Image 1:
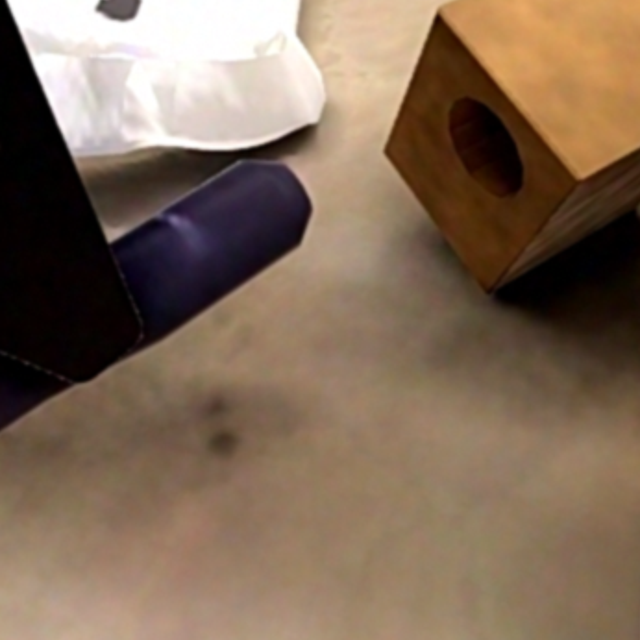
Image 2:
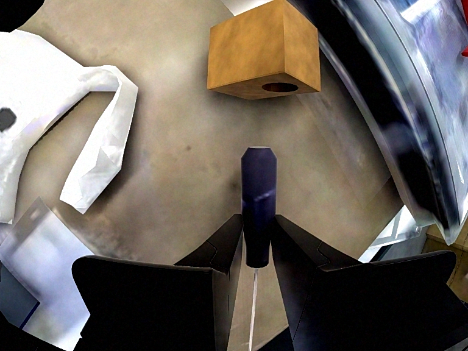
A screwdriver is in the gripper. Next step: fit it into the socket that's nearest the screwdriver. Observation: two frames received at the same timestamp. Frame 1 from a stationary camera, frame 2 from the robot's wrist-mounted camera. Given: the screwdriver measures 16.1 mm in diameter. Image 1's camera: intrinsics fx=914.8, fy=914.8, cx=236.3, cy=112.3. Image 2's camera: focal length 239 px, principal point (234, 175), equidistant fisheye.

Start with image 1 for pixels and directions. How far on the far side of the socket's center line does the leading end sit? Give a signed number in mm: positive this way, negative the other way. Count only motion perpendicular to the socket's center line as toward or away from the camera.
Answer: +6.8
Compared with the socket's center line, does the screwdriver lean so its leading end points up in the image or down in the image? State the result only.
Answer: up
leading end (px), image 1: (293, 188)
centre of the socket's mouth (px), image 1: (484, 148)
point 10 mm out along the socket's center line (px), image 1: (430, 176)
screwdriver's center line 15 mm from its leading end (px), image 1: (211, 242)
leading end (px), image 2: (259, 147)
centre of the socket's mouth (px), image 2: (280, 87)
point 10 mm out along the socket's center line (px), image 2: (279, 108)
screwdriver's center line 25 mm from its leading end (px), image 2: (258, 203)
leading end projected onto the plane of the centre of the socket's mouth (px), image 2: (260, 84)
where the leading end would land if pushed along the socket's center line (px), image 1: (441, 114)
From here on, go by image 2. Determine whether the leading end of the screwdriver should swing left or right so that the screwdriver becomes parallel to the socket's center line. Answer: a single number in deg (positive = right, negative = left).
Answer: +1
